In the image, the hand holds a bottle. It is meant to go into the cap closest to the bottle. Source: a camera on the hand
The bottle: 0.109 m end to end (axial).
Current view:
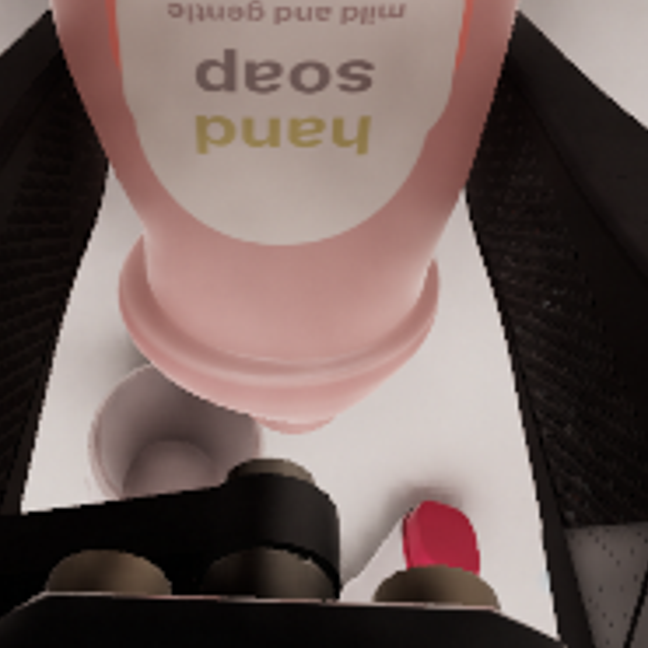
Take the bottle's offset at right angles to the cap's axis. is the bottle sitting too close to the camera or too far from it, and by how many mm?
too far from the camera, 5.4 mm
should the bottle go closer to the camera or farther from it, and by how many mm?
closer to the camera, 5.4 mm
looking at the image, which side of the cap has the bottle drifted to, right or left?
right
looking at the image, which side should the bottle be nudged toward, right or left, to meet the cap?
left
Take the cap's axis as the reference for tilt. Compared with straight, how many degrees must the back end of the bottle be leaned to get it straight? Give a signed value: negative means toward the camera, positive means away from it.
+9°
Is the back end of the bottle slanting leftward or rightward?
It slants leftward.
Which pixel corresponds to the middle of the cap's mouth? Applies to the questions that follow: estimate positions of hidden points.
[177, 435]
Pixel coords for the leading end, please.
[292, 372]
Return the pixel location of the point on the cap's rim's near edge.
[161, 513]
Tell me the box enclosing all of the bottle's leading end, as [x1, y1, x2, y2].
[233, 316, 350, 434]
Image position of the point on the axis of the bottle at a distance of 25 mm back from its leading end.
[296, 272]
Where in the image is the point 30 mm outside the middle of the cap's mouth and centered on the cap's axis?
[194, 294]
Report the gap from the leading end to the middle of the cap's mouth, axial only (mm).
11.6
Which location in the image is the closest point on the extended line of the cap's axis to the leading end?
[183, 382]
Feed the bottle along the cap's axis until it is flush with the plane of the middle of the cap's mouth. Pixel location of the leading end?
[283, 423]
